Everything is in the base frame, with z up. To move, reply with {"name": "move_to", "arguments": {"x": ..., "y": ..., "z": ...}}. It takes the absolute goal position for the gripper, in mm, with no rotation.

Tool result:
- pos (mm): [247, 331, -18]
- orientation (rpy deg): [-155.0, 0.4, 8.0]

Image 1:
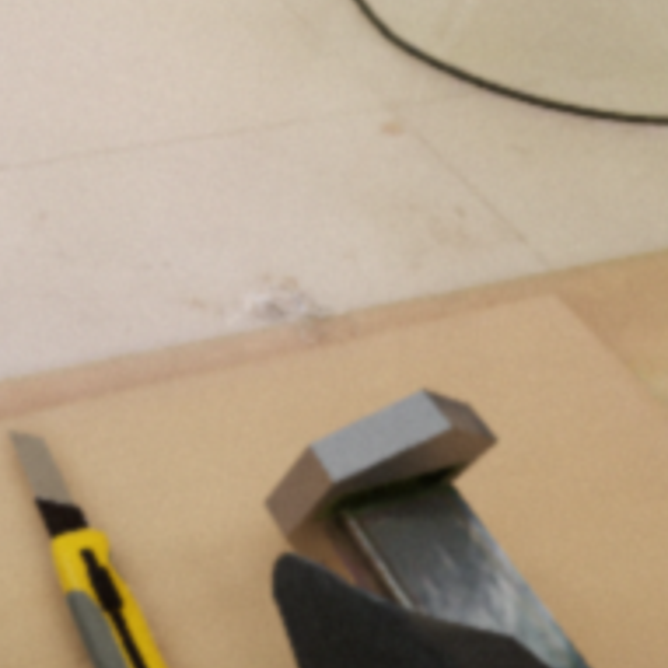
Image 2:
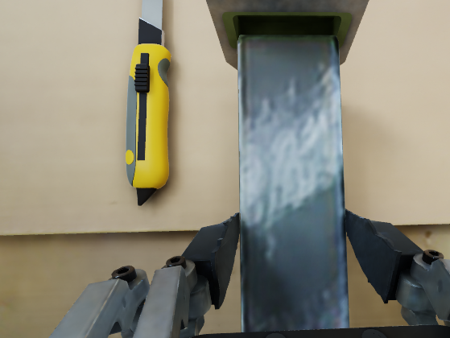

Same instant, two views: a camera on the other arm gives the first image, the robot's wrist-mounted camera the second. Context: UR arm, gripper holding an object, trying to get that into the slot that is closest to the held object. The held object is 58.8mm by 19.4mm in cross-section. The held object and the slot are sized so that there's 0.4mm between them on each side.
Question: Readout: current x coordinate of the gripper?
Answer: 247 mm
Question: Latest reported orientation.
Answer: [-155.0, 0.4, 8.0]
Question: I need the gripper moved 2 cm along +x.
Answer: {"name": "move_to", "arguments": {"x": 267, "y": 331, "z": -18}}
